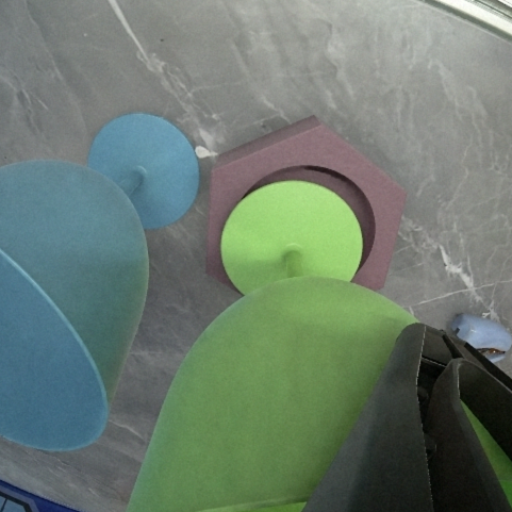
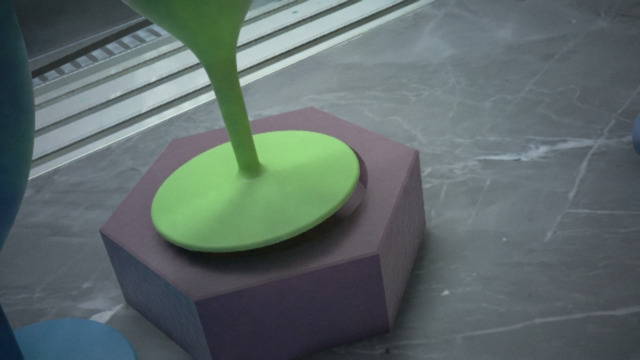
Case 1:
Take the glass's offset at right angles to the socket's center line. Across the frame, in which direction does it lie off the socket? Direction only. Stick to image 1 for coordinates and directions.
left

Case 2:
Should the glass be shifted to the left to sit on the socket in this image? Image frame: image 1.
No

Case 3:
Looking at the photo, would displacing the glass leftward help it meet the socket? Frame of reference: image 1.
No

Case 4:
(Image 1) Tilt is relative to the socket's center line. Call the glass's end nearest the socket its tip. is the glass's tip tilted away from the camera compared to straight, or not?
yes

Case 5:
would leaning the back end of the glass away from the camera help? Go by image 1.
yes

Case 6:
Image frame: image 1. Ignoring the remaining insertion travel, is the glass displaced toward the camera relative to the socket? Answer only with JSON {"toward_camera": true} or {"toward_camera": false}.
{"toward_camera": false}

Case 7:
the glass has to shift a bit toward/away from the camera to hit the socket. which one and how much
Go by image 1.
toward, 4 mm

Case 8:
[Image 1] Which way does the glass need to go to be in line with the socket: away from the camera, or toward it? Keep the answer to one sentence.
It needs to go toward the camera.
